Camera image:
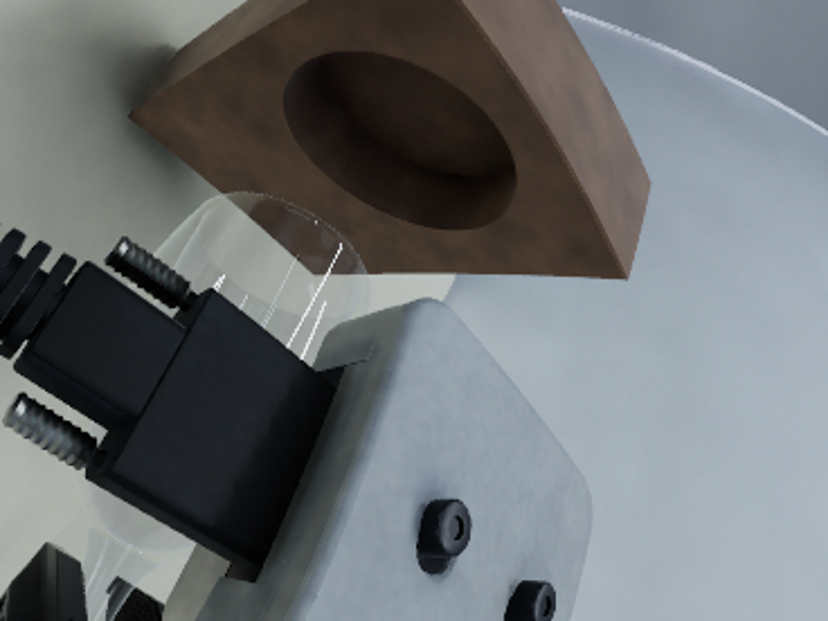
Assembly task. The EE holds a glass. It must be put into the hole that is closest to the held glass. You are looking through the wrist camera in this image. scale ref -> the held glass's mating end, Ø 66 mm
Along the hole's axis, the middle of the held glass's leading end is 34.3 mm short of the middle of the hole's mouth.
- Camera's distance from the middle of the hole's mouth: 18.0 cm
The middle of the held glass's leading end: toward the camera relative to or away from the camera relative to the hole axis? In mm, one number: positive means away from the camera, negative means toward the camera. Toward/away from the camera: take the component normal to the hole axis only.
32.4
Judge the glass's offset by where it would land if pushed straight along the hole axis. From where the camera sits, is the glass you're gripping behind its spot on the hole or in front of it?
Behind
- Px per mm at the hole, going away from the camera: 2.1
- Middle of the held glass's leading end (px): [280, 260]
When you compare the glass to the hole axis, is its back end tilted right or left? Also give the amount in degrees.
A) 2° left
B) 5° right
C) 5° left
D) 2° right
D
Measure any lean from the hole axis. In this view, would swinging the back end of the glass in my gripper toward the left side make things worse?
No
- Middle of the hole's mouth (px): [396, 149]
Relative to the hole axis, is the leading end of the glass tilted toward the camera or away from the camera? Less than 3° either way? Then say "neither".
Away
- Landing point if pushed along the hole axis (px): [328, 177]
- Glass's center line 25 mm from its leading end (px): [245, 324]
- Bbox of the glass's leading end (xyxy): [195, 190, 370, 320]
